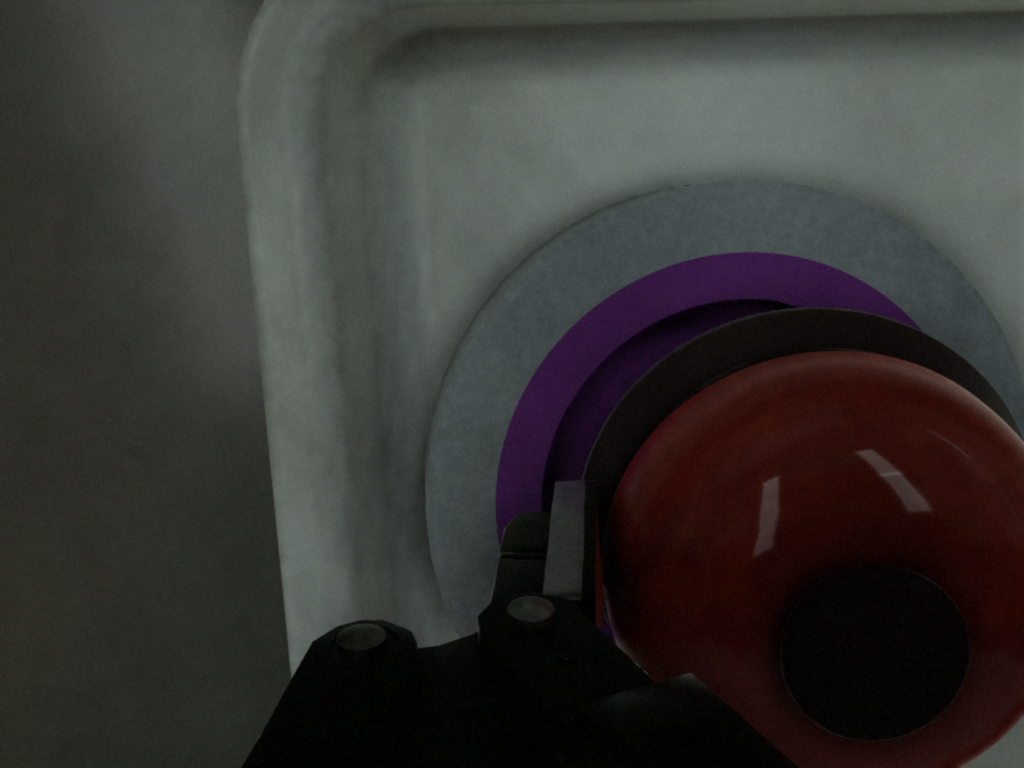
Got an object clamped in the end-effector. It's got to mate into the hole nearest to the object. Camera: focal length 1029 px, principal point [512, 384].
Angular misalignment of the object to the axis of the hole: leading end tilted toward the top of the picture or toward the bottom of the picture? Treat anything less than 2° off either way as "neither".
Up
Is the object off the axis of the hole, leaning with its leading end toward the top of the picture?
Yes
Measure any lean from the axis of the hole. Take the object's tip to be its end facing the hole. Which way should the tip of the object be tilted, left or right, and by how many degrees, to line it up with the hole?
Left, 9.5 degrees
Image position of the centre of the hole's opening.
[739, 498]
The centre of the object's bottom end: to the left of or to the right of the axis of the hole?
Right
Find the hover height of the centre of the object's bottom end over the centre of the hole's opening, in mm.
22.7 mm
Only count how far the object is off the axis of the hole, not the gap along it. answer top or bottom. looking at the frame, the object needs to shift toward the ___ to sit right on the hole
bottom
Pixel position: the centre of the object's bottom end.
[797, 519]
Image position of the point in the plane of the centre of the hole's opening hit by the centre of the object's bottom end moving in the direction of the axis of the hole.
[752, 484]
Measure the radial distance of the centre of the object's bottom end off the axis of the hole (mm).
3.4 mm
